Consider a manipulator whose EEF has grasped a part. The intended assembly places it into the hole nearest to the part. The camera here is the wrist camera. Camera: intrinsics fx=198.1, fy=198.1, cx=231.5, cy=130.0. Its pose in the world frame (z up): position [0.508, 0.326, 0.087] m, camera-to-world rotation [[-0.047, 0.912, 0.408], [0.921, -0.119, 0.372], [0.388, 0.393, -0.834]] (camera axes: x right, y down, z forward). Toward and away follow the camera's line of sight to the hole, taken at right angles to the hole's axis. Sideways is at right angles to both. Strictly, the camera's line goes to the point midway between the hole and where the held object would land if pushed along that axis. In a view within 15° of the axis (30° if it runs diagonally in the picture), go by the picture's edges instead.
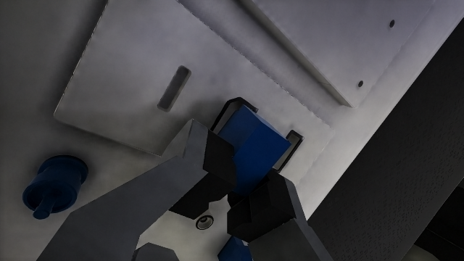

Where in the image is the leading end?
[233, 128]

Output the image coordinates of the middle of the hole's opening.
[231, 124]

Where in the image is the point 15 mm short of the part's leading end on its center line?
[242, 144]

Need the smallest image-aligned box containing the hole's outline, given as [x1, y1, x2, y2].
[211, 101, 253, 147]

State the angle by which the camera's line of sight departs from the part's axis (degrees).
24.5

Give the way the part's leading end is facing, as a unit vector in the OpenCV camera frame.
[-0.20, -0.37, 0.91]

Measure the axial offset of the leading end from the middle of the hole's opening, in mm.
4.6

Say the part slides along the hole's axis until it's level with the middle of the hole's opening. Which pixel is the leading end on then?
[229, 124]

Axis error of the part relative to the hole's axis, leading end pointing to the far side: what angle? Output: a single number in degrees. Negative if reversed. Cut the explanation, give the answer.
9.7

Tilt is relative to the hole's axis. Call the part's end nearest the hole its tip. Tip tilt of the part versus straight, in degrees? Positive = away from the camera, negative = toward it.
+9.7°

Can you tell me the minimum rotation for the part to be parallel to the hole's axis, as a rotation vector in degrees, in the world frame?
[-11, 2, 0]

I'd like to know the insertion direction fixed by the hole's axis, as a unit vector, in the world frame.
[0.00, 0.00, -1.00]

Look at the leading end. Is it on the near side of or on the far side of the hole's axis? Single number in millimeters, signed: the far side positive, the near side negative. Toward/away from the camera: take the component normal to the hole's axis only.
-1.1

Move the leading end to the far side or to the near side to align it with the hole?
far side

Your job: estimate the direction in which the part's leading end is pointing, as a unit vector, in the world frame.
[0.04, 0.20, -0.98]

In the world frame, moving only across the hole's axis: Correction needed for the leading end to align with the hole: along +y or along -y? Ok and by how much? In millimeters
1.2 mm +y
